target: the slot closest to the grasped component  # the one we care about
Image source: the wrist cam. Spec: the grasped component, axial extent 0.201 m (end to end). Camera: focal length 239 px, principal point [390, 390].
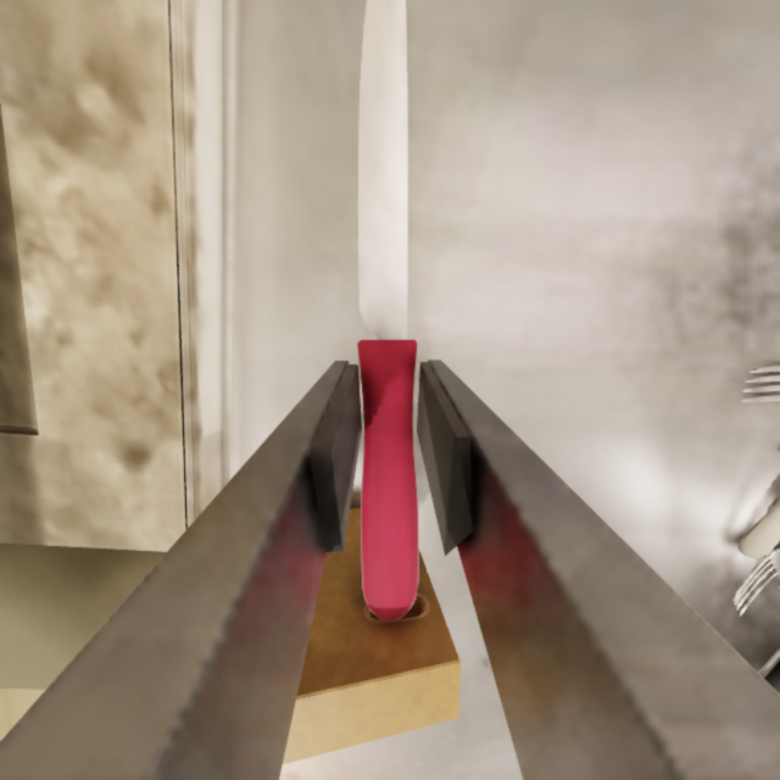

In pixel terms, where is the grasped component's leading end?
[391, 614]
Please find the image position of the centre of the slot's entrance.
[397, 606]
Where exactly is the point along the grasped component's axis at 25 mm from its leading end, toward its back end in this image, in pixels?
[390, 556]
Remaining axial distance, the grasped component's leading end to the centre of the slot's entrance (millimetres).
1 mm
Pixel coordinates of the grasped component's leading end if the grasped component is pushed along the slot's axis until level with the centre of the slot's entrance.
[391, 616]
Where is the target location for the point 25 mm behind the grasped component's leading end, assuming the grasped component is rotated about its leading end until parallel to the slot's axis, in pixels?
[390, 553]
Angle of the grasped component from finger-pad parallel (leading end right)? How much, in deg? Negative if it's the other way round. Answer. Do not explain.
0
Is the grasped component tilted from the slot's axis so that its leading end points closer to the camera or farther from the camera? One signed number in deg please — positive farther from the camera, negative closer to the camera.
+3
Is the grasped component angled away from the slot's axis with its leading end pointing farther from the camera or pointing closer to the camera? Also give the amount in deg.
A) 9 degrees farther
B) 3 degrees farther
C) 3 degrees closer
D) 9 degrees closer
B
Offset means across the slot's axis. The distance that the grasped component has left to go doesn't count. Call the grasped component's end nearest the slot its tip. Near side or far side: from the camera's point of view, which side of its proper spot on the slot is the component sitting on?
Near side
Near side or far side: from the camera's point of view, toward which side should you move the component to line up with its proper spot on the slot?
Far side
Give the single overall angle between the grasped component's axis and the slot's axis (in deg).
3
